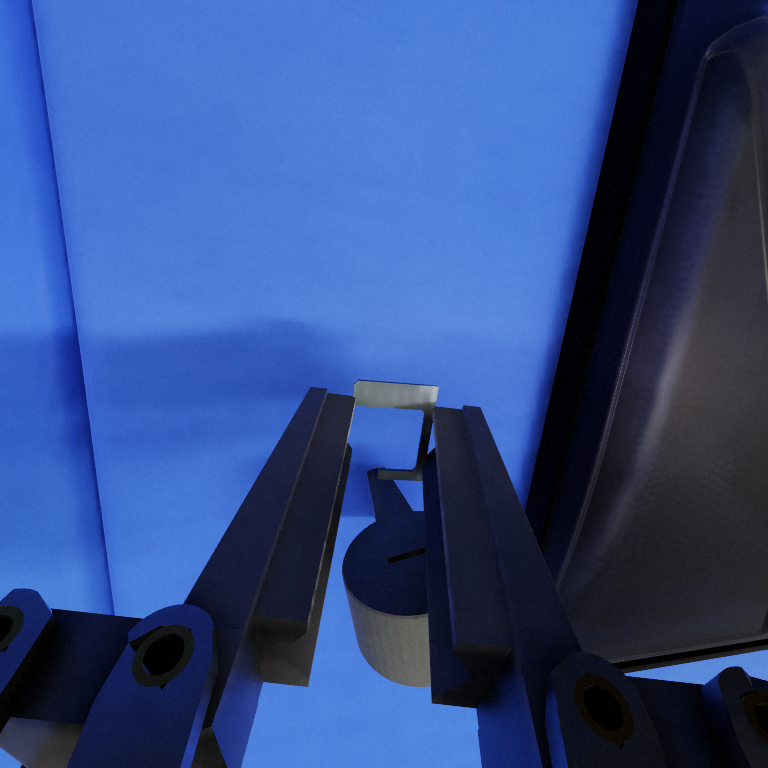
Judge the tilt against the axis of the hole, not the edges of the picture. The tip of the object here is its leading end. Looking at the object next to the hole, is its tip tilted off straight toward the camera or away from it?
Its tip is tilted off away from the camera.
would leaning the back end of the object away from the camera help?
yes
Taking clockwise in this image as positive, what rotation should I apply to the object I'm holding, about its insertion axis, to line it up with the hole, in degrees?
-7°
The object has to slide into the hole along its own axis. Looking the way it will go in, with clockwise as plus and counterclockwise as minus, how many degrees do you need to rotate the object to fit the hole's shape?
-7°
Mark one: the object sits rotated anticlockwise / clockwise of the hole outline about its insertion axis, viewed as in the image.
clockwise
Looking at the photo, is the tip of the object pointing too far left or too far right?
It's pointing too far left.
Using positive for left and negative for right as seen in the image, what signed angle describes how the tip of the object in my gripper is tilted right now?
15°
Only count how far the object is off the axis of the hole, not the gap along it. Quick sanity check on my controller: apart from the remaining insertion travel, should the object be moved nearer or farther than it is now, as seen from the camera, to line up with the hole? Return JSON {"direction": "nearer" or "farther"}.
{"direction": "nearer"}
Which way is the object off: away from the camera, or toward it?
away
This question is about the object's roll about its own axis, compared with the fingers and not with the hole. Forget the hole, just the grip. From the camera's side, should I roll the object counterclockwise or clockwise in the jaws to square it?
clockwise
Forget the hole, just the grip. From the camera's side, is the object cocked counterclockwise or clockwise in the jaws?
counterclockwise
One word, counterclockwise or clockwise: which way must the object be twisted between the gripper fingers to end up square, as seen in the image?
clockwise
